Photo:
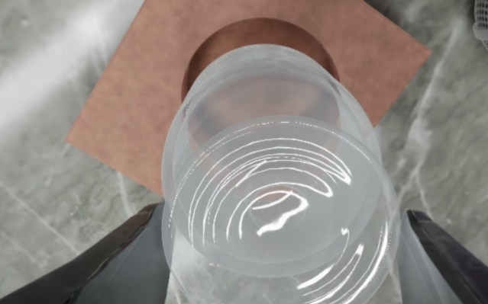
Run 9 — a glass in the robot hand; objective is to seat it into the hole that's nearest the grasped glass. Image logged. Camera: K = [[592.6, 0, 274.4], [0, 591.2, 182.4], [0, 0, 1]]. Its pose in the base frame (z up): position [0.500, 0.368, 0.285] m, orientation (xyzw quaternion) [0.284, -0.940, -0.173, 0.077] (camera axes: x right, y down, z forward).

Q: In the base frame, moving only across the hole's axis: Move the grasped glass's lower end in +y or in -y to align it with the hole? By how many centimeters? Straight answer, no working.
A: -y, 0.43 cm

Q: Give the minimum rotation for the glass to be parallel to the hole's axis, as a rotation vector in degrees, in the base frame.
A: [-4, -2, 0]

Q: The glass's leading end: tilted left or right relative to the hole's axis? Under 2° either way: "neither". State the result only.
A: neither

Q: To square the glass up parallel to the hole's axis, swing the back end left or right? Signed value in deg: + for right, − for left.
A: 0

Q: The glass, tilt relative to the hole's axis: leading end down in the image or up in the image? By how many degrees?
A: down, 4°

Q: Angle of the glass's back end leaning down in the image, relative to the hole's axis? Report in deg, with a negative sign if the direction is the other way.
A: -4

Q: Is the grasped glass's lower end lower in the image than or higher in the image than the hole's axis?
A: lower

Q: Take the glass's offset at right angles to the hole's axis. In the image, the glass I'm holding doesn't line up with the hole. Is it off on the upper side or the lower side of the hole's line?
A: lower

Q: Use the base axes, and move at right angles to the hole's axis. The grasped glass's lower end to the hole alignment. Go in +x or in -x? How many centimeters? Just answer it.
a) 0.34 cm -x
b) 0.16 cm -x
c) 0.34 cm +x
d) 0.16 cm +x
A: c

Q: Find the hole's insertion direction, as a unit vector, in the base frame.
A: [0.00, 0.00, -1.00]
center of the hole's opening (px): [261, 100]
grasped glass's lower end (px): [264, 127]
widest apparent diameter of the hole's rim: 160 px
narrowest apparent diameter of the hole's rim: 156 px
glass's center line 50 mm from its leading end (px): [270, 160]
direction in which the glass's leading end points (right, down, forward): [-0.05, -0.30, 0.95]

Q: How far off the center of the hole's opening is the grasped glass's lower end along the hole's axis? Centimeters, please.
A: Can't tell exactly when looking along the axis: probably 0.10 to 2.80 cm. A side view would help.
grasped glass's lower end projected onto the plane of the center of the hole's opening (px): [262, 111]
